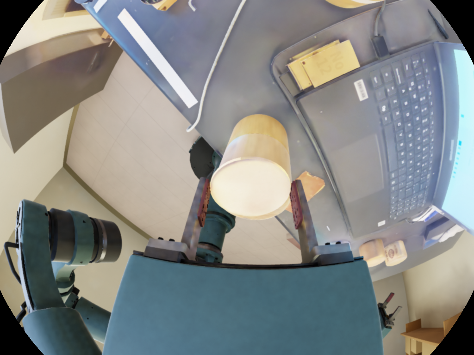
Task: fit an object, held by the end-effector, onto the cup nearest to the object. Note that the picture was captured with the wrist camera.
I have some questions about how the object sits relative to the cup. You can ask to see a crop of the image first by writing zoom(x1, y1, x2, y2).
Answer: zoom(170, 80, 350, 260)
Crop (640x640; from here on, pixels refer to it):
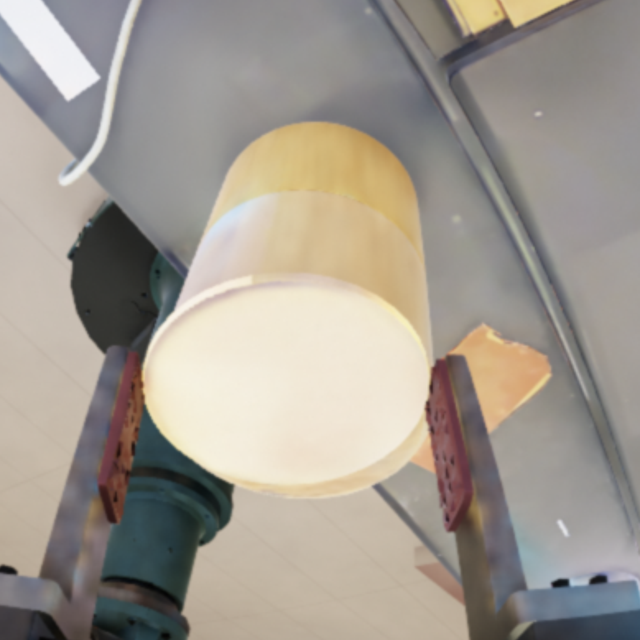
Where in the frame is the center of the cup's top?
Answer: (288, 428)
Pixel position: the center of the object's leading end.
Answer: (286, 390)
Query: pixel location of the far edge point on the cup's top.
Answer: (276, 498)
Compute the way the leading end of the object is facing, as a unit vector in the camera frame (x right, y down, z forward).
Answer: [0.05, -0.65, 0.75]
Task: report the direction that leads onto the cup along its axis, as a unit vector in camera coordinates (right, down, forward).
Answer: [0.17, -0.67, 0.73]
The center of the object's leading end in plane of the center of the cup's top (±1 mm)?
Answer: no
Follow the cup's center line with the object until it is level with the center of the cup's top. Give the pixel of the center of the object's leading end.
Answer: (289, 366)
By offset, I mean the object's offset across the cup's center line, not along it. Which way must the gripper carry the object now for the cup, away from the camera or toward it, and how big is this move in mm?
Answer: Away from the camera, 25.0 mm.
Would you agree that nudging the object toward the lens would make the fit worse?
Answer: Yes
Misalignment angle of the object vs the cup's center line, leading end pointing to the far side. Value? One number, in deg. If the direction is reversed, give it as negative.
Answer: 2
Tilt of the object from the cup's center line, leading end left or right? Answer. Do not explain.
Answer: left
